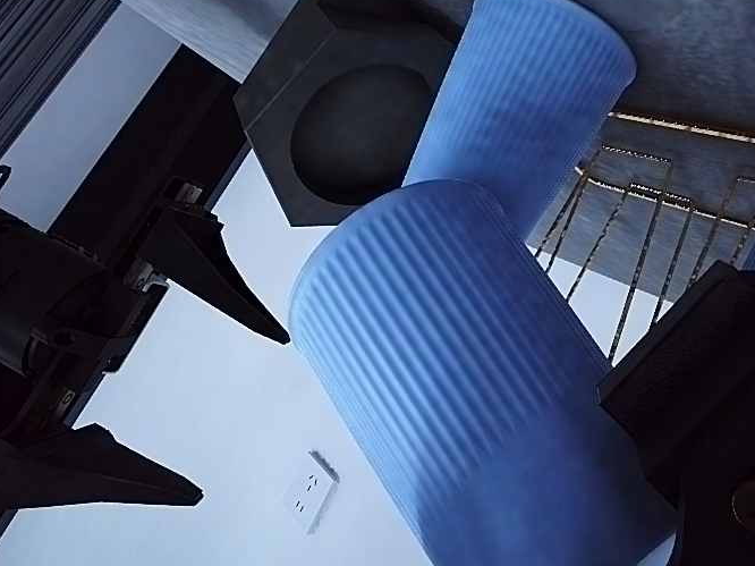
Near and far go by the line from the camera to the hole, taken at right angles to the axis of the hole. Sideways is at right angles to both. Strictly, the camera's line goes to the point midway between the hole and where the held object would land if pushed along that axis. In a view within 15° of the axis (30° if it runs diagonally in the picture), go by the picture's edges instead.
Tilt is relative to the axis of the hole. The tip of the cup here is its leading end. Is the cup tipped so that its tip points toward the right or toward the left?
Its tip points toward the left.

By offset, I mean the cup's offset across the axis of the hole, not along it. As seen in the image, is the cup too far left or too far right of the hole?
Too far left

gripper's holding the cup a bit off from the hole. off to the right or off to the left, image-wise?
to the left

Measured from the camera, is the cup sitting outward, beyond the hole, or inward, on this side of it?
Inward

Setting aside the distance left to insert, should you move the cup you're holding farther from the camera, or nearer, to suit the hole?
Farther

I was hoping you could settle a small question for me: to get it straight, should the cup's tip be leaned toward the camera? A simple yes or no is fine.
No
